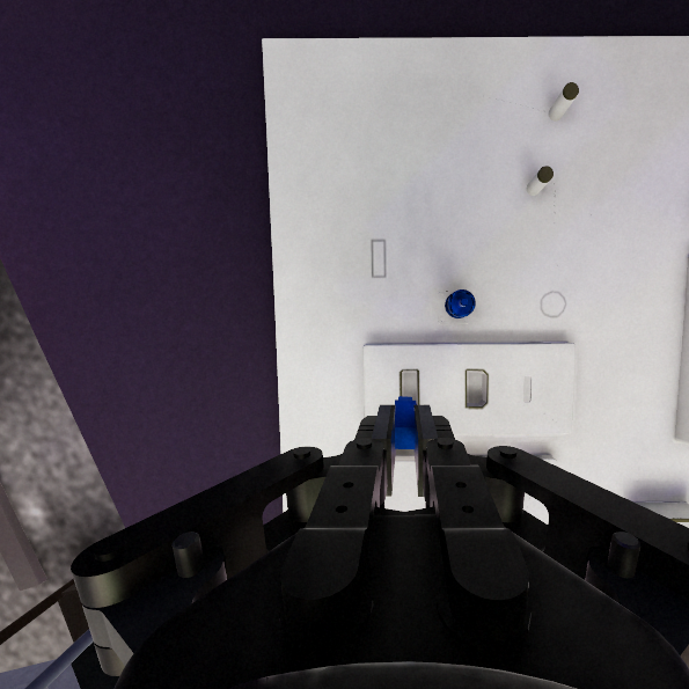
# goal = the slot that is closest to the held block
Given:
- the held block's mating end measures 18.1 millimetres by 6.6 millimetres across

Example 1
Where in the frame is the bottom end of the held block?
x=405, y=414
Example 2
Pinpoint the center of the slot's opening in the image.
x=409, y=389
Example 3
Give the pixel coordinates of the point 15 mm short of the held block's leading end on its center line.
x=405, y=427
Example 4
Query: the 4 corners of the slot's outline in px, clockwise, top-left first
x=401, y=371, x=417, y=370, x=417, y=407, x=402, y=407
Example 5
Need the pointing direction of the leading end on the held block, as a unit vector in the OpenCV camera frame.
[0.00, -0.28, 0.96]
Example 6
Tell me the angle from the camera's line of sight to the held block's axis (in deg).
22
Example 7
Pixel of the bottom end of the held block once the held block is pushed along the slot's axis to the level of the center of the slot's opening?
x=404, y=403
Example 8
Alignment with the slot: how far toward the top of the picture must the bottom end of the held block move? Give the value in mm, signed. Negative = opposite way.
8
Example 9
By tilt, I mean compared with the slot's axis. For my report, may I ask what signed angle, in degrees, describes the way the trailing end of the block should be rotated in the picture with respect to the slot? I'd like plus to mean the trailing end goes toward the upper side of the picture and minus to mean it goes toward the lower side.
+11°
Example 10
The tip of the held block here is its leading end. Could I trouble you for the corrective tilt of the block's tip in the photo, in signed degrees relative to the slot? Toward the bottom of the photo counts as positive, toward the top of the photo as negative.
+11°
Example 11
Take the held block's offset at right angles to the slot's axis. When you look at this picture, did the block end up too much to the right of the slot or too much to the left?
left
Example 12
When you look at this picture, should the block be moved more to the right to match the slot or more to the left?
right
